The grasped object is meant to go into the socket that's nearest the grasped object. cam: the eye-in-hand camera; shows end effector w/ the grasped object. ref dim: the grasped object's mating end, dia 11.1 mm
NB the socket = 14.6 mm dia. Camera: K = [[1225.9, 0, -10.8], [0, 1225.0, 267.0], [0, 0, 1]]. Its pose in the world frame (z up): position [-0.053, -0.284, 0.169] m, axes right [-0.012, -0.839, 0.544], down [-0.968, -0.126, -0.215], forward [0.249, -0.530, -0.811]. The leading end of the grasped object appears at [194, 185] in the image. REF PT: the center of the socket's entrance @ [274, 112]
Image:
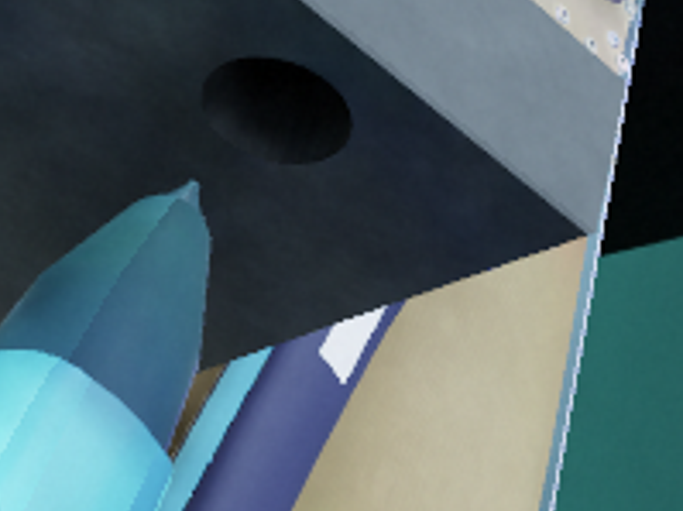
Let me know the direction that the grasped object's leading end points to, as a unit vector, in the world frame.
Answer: [0.79, -0.61, -0.06]
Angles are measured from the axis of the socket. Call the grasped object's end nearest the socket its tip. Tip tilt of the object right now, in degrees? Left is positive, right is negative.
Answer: -6°
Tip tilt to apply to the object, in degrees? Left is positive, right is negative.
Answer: +6°
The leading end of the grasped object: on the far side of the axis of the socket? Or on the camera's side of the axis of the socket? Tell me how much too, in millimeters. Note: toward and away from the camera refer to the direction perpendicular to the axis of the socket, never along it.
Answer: Far side, 5.6 mm
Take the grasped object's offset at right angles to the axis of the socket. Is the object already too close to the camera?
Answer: No
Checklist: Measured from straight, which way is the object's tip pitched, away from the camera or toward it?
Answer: The tip is pitched 8° away from the camera.
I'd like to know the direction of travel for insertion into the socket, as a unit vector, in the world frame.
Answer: [0.87, -0.48, 0.00]
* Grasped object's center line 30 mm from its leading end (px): [58, 413]
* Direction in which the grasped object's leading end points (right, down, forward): [0.47, -0.67, 0.57]
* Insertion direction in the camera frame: [0.40, -0.79, 0.47]
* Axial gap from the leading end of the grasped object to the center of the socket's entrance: 7.3 mm
